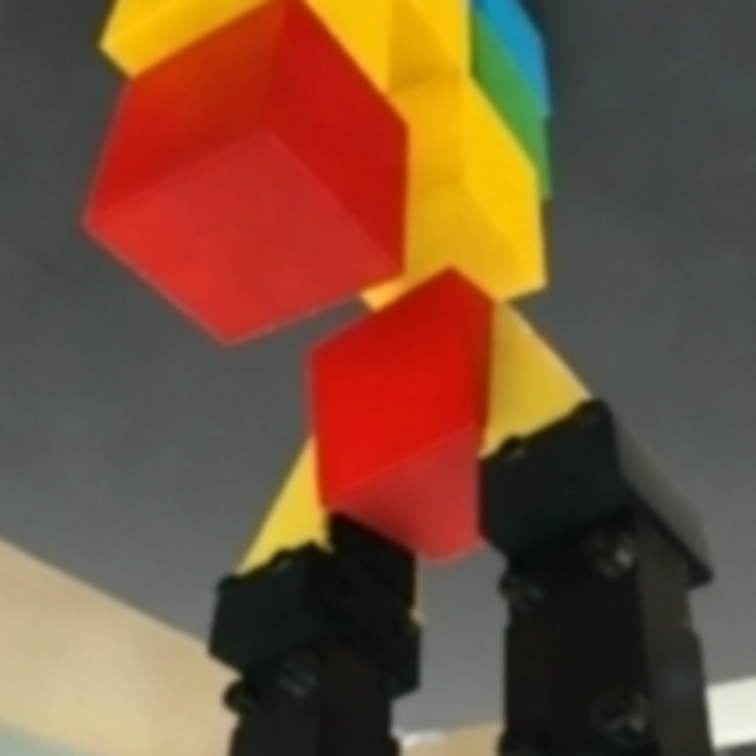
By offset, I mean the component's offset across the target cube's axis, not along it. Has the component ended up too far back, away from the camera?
Yes
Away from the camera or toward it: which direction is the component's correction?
Toward the camera.
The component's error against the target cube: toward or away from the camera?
Away
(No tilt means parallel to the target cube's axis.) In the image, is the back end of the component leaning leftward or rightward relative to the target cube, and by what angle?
Rightward, 7°
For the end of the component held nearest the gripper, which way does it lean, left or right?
right
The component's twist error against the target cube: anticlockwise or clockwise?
The twist error is anticlockwise.
